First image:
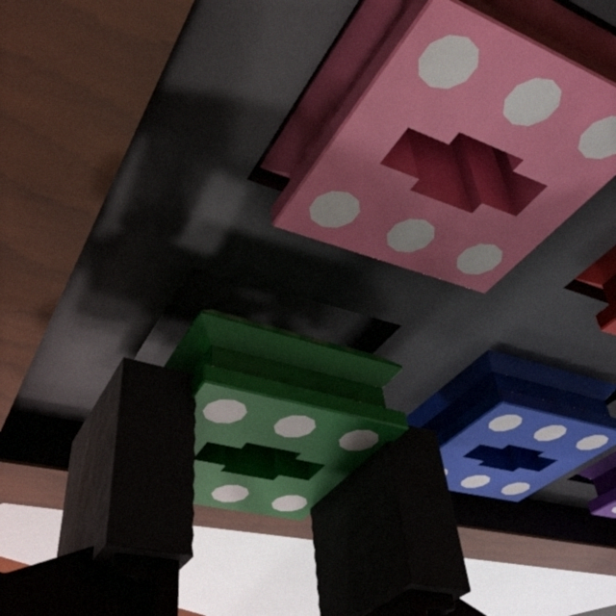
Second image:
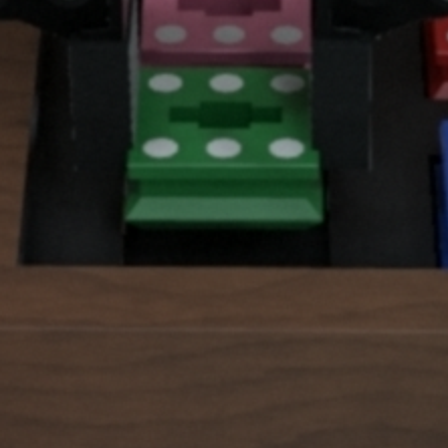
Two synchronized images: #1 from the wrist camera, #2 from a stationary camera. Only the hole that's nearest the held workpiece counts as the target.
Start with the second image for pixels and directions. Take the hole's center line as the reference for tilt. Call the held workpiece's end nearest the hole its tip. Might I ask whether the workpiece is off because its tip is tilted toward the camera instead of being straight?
Yes
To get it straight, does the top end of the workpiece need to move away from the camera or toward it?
Toward
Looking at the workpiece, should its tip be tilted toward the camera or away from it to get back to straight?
away
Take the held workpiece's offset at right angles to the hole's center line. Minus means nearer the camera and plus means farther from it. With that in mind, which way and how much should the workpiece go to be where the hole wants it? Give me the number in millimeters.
-0.9 mm
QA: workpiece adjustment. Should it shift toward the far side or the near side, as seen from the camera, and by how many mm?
Near side, 0.9 mm
